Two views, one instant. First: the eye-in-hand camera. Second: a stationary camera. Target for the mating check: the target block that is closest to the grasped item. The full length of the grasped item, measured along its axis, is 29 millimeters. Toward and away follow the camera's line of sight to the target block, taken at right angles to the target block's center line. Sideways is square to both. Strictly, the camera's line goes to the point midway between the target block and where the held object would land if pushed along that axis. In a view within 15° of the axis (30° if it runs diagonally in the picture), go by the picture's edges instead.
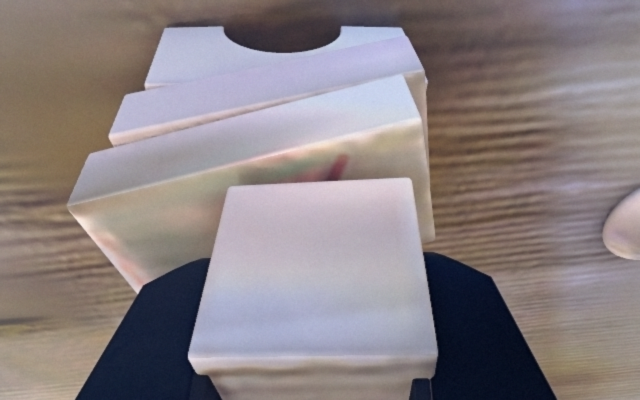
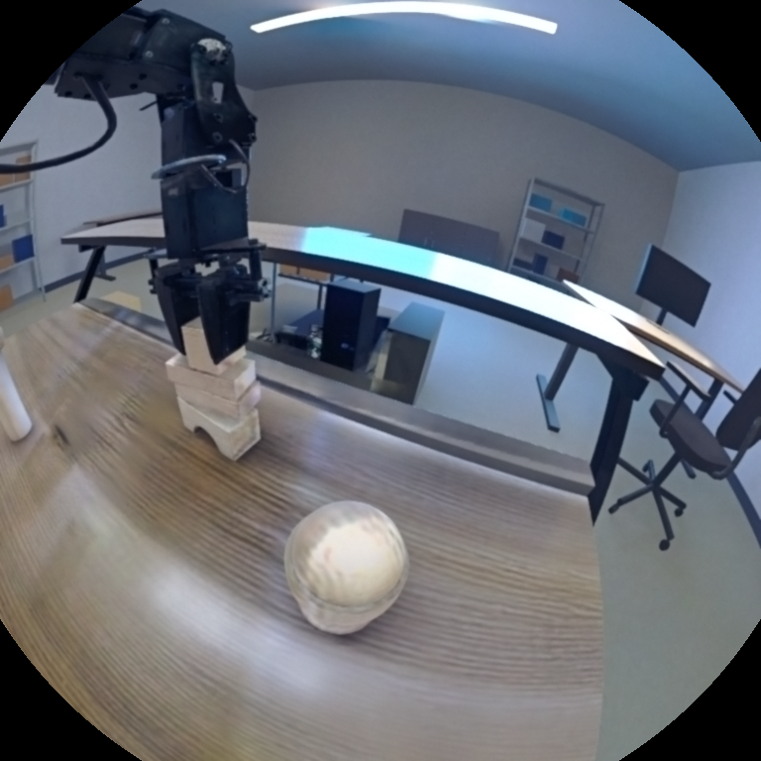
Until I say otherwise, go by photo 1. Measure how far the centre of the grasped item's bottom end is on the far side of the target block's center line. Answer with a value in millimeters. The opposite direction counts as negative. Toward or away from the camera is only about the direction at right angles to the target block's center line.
0.1
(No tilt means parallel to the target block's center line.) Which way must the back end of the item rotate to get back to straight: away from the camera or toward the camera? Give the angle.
Toward the camera, 2°
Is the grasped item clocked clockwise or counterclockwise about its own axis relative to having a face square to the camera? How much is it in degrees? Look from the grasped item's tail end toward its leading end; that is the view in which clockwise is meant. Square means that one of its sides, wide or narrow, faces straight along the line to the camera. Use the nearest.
6° counterclockwise
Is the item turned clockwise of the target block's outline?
Yes.
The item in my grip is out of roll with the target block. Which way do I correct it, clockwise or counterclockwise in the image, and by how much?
Counterclockwise, by 8°.
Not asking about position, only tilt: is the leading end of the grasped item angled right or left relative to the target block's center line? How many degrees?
7° right
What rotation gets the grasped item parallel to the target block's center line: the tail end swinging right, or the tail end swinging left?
Right
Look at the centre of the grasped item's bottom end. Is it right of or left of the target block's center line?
Right
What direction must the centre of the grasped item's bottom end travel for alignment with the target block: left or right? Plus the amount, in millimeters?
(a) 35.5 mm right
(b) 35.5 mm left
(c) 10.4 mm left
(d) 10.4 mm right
c
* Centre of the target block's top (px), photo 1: [264, 226]
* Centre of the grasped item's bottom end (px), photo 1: [325, 239]
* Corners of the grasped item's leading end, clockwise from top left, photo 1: [225, 184], [411, 174], [406, 285], [258, 289]
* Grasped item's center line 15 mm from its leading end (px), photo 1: [322, 315]
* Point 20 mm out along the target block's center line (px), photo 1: [263, 322]
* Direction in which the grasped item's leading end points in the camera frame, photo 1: [0.03, -0.70, 0.71]
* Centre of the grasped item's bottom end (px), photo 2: [217, 361]
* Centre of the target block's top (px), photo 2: [208, 361]
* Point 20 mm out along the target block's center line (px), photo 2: [205, 335]
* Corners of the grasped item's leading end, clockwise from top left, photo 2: [189, 367], [216, 348], [246, 354], [219, 375]
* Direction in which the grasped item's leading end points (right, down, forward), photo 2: [-0.05, 0.84, 0.53]
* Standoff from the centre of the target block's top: 4.1 mm
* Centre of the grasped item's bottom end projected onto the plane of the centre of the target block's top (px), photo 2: [218, 366]
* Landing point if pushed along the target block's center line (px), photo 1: [323, 223]
